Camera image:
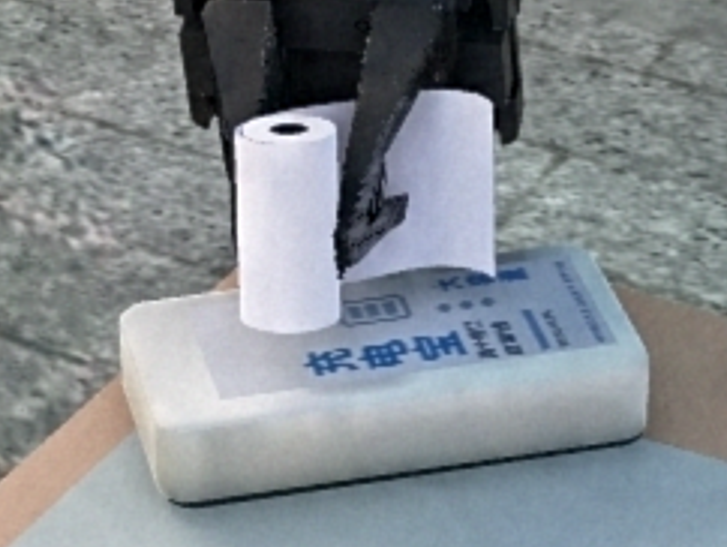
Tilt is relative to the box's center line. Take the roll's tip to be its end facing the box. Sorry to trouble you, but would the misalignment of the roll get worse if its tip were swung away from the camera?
No
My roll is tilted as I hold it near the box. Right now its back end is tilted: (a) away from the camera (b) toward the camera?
a
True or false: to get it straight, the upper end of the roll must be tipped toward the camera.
True
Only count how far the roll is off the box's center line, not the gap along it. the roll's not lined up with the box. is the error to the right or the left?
to the left
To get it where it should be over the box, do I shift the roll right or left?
right
